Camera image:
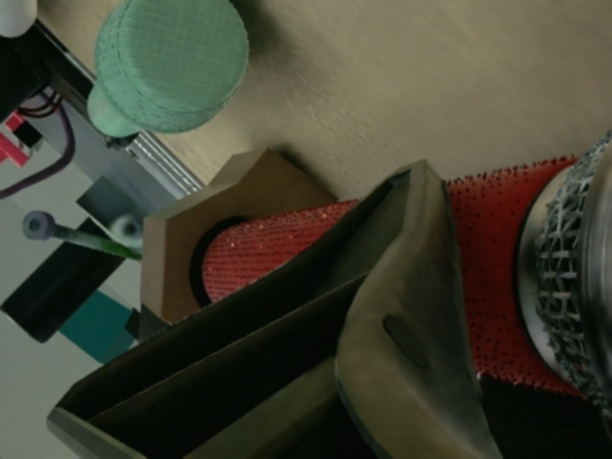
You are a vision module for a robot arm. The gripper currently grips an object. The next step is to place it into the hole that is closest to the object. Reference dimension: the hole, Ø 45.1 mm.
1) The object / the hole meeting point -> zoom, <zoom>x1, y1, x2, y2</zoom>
<zoom>140, 140, 370, 370</zoom>
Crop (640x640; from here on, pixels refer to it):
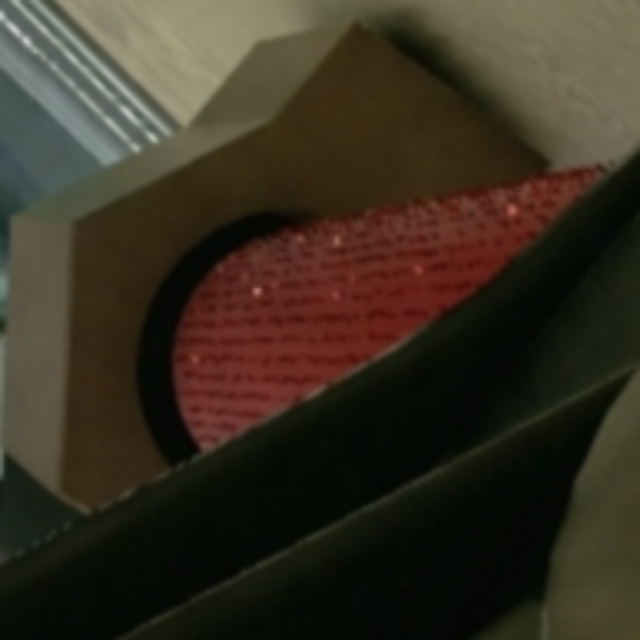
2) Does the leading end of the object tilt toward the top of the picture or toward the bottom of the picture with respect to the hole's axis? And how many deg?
down, 5°
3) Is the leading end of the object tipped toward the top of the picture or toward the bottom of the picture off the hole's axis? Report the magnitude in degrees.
down, 5°
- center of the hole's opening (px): (290, 364)
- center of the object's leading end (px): (300, 364)
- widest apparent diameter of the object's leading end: 263 px
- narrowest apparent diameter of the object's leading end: 250 px
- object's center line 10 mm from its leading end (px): (322, 364)
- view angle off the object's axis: 18°
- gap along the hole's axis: 0.23 cm
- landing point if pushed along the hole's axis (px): (295, 362)
